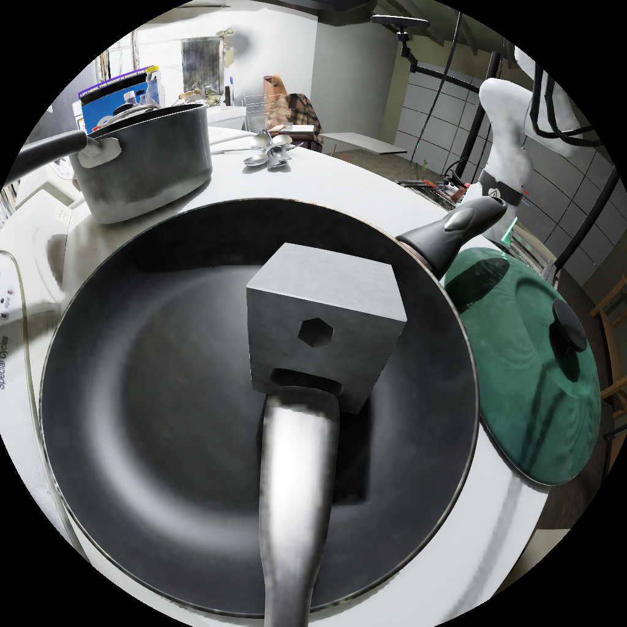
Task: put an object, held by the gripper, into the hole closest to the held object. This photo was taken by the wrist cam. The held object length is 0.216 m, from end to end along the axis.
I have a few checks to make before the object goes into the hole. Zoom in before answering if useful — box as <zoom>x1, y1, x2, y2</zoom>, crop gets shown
<zoom>180, 280, 460, 560</zoom>
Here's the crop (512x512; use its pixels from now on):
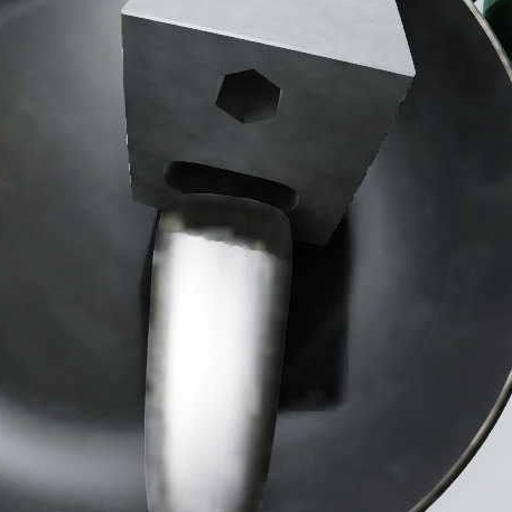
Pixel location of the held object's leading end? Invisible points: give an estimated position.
(227, 200)
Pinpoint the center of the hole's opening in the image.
(229, 189)
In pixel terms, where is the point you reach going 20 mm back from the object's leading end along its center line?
(220, 294)
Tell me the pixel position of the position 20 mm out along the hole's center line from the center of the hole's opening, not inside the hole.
(204, 287)
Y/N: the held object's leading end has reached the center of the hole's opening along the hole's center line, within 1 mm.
yes
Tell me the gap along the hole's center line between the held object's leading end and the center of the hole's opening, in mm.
1 mm
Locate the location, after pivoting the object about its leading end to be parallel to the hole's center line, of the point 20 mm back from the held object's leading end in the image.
(202, 296)
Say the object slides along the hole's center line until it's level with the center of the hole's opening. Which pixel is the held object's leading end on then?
(228, 196)
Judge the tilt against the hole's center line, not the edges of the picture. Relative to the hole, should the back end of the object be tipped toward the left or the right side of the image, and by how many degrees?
Toward the left side, 7 degrees
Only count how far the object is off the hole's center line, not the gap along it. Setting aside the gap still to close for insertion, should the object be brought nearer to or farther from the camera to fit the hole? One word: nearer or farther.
nearer
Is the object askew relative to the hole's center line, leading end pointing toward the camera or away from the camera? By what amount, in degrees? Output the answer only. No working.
away, 6 deg
